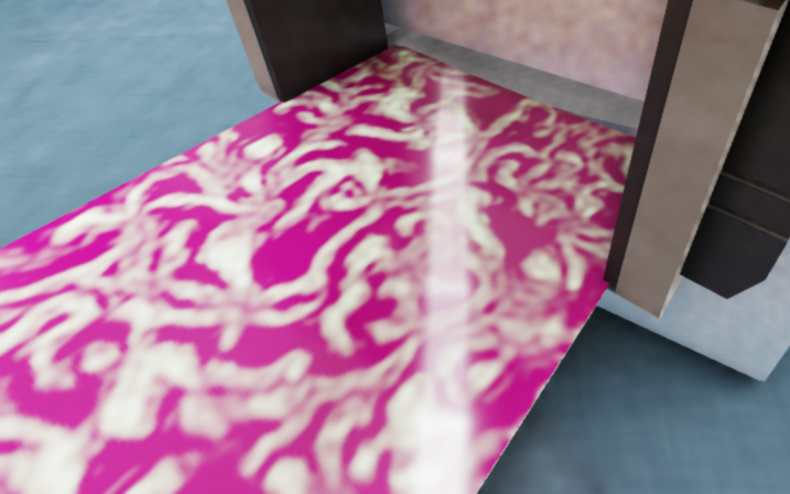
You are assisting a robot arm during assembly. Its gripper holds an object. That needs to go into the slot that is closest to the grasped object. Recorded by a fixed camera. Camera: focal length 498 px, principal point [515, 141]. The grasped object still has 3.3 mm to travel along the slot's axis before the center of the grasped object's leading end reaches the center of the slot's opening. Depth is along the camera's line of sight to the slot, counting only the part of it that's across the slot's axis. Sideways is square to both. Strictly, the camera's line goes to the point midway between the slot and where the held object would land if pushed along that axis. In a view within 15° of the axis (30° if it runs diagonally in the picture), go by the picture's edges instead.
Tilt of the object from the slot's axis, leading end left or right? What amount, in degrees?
5 degrees right
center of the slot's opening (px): [529, 83]
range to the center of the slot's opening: 8.4 cm
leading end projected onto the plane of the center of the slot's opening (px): [529, 82]
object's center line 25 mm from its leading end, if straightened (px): [428, 189]
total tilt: 6 degrees
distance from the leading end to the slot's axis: 0.1 mm
